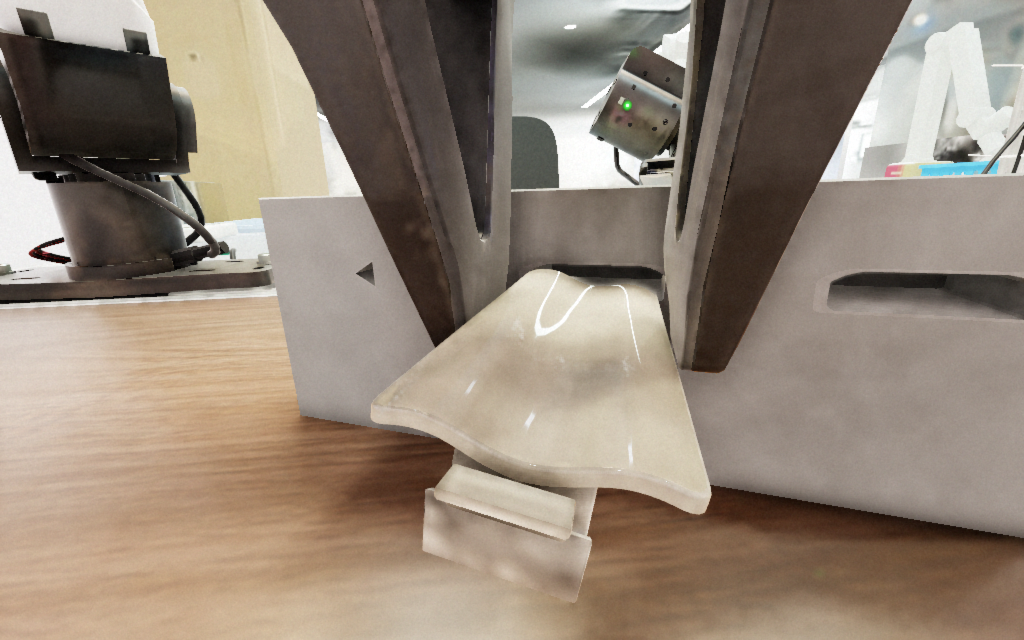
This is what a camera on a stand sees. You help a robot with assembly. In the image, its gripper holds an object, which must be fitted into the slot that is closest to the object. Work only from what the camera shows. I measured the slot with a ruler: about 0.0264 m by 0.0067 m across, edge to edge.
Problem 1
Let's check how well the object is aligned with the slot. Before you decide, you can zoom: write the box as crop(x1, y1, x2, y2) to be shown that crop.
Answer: crop(390, 220, 740, 570)
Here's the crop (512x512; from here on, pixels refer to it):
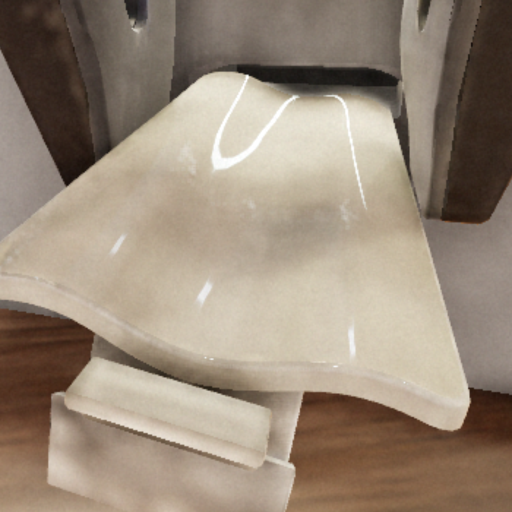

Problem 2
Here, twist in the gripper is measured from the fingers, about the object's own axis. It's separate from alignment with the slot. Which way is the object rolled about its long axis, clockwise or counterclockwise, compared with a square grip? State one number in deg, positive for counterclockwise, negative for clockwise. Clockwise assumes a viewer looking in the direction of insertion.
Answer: -10

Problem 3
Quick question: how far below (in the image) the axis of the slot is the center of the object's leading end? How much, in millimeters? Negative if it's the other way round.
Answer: 0.0

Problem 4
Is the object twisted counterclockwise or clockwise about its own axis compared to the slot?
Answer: Clockwise

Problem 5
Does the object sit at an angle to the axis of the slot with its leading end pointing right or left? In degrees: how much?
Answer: Left, 4 degrees

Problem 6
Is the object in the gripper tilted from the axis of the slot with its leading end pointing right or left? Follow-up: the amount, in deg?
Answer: Left, 4 degrees
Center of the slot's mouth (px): [297, 90]
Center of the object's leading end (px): [294, 95]
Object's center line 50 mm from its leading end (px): [220, 287]
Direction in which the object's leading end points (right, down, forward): [0.25, -0.29, 0.92]

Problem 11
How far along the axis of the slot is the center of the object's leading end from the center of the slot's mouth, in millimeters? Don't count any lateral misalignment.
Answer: Unclear when looking along the axis: probably 0 to 8 mm. A look from the side would settle it.
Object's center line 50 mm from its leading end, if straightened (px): [165, 281]
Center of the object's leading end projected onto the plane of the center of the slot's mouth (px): [297, 91]
